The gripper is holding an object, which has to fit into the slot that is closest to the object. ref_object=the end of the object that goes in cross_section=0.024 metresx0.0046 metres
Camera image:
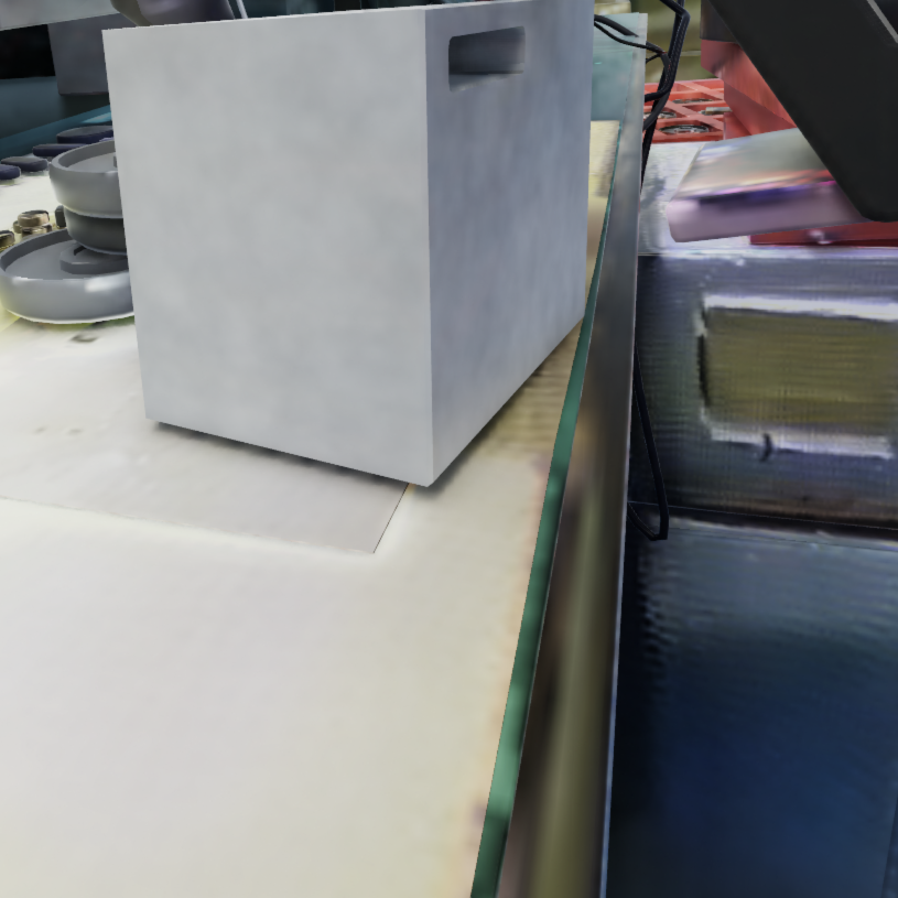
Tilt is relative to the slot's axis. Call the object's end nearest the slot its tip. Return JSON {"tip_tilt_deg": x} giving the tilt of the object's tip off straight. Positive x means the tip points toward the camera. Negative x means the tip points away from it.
{"tip_tilt_deg": -2}
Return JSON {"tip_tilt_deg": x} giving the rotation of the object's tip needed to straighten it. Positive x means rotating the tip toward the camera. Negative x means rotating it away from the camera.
{"tip_tilt_deg": 2}
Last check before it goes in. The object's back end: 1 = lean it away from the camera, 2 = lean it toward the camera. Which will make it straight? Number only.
1
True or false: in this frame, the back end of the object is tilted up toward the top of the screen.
True
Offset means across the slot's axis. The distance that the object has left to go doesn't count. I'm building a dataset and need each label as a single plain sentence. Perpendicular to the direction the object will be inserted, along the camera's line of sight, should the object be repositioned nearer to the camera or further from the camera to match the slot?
It should be repositioned nearer to the camera.
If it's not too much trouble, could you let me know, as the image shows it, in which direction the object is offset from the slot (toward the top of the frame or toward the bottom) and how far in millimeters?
Toward the bottom of the frame, 15 mm
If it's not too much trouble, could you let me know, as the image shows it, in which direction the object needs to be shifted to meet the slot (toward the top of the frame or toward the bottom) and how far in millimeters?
Toward the top of the frame, 15 mm
